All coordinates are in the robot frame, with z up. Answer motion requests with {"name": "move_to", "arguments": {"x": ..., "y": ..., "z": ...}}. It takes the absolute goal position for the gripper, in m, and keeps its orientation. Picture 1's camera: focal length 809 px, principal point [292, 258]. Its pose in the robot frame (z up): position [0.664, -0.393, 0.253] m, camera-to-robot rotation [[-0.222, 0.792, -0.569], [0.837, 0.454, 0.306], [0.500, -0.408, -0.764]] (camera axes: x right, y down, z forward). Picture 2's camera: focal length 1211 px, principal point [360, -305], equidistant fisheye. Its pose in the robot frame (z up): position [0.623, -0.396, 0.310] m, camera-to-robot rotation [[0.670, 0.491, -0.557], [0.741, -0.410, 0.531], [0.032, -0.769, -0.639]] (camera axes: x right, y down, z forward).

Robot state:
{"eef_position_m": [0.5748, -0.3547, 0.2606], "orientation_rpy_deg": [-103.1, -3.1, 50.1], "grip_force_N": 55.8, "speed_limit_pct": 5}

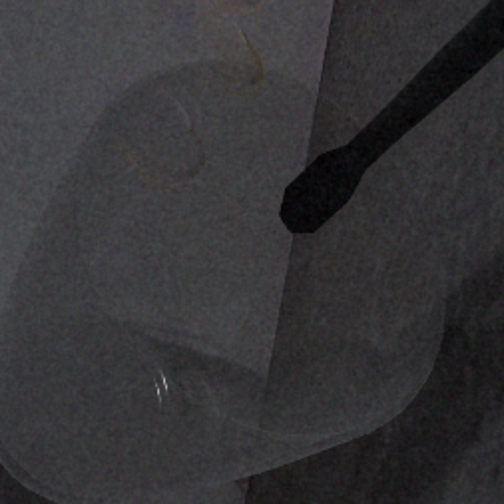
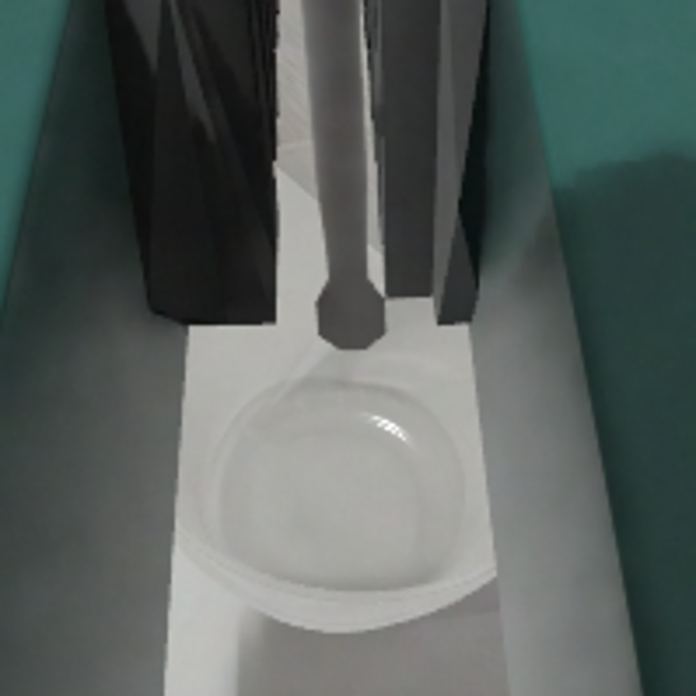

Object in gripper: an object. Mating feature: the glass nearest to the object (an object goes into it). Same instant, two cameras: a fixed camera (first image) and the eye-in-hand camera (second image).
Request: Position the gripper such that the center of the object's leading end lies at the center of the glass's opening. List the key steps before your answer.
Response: Now at [0.5748, -0.3547, 0.2606]
Move by [0.0007, 0.0009, -0.0022]
x: 0.5748 + 0.0007 = 0.5755
y: -0.3547 + 0.0009 = -0.3538
z: 0.2606 - 0.0022 = 0.2584
So: {"name": "move_to", "arguments": {"x": 0.5755, "y": -0.3538, "z": 0.2584}}
